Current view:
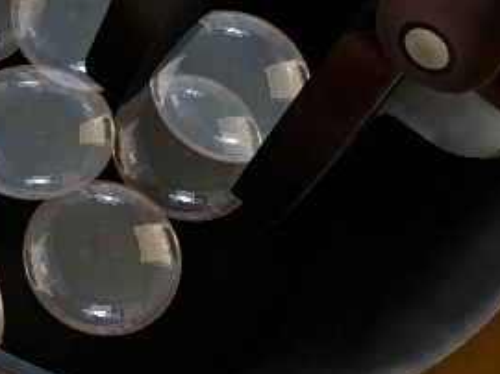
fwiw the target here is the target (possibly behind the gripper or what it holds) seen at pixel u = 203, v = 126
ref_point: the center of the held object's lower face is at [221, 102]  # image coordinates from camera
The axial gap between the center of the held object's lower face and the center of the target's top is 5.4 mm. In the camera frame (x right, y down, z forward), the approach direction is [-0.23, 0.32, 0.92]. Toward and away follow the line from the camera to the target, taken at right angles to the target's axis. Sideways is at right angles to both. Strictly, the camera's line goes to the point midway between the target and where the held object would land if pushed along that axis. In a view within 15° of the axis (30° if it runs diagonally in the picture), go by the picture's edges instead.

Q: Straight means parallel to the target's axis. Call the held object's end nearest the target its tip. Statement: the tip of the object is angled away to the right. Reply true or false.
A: true
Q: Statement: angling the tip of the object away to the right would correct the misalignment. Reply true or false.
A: false
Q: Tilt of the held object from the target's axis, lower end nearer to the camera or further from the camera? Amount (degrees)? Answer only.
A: 3 deg nearer
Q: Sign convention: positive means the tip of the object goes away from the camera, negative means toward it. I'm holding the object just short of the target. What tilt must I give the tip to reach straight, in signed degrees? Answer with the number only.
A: 3
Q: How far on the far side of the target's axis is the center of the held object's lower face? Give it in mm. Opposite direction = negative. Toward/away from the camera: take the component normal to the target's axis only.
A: 0.5
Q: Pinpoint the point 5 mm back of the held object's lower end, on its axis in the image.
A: [236, 78]
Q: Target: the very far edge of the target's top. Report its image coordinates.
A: [228, 94]
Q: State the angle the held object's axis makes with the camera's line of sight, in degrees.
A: 38
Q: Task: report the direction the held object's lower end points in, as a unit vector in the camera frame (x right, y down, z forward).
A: [-0.21, 0.39, 0.90]
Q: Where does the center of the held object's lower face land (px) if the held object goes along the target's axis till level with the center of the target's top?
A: [205, 123]
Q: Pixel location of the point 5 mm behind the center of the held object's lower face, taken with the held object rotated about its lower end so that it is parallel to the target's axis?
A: [237, 82]
